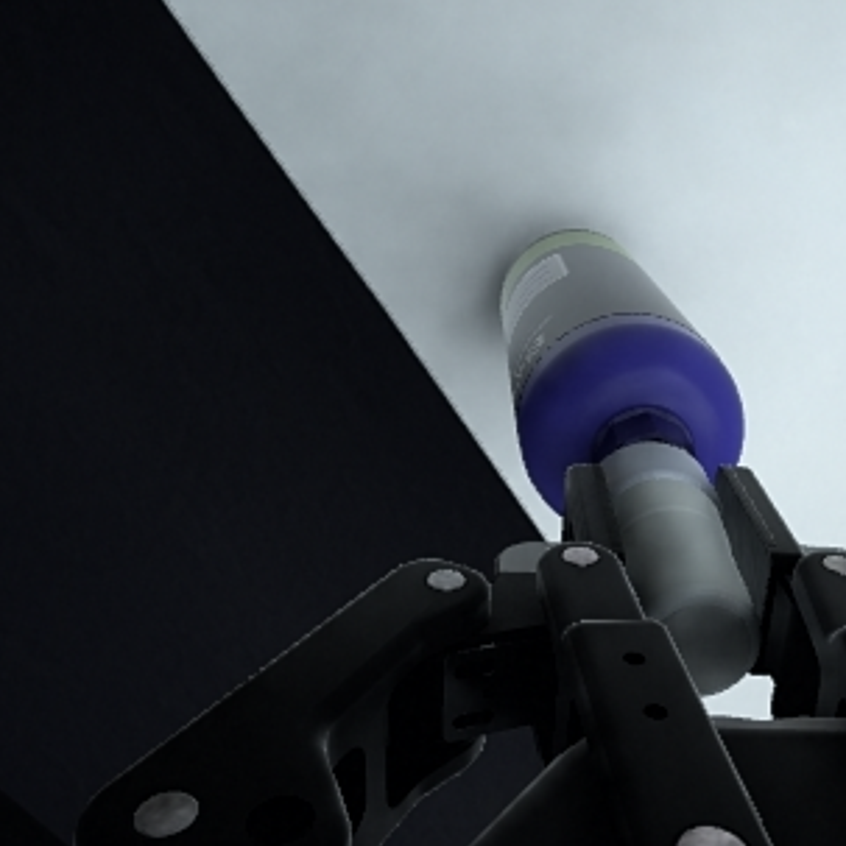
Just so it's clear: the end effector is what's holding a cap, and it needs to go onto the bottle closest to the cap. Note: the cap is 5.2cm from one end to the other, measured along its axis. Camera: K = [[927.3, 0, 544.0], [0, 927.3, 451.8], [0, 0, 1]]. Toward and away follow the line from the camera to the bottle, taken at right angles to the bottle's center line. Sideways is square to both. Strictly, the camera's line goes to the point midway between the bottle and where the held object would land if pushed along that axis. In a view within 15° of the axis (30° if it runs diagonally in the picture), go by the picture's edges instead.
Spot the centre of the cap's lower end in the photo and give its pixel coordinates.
(646,500)
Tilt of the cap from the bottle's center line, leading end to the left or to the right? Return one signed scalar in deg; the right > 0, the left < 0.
1
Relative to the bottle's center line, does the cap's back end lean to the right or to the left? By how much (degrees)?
1° left
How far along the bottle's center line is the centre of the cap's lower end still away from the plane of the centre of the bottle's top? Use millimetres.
0.8 mm
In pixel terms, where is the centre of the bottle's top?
(652,477)
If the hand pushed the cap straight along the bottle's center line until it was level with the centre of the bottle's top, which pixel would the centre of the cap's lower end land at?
(645,499)
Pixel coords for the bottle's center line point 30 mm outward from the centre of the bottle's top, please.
(685,551)
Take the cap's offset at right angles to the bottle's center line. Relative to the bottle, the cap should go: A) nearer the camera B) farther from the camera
A
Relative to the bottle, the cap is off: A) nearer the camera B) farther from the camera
B
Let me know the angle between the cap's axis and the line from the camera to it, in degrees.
26
